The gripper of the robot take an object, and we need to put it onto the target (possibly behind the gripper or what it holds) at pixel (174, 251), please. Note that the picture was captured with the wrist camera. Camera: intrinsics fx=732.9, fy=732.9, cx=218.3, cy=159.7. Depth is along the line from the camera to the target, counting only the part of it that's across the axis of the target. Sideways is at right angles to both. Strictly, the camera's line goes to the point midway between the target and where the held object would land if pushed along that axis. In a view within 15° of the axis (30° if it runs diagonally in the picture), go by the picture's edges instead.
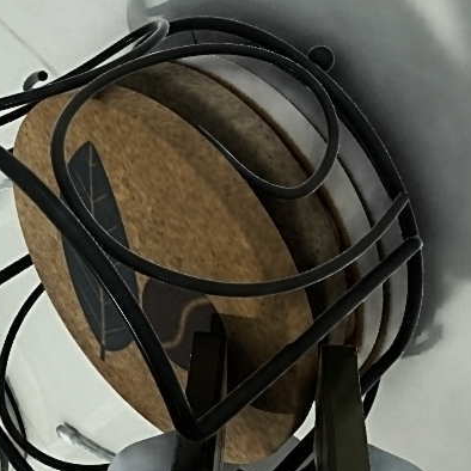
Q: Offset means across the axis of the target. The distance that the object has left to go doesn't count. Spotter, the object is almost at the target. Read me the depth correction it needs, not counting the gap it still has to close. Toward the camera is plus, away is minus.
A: -5.8 mm

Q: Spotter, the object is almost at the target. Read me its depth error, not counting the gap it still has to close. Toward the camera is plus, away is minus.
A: +5.8 mm

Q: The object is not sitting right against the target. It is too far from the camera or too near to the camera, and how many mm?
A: Too near to the camera, by 5.8 mm.
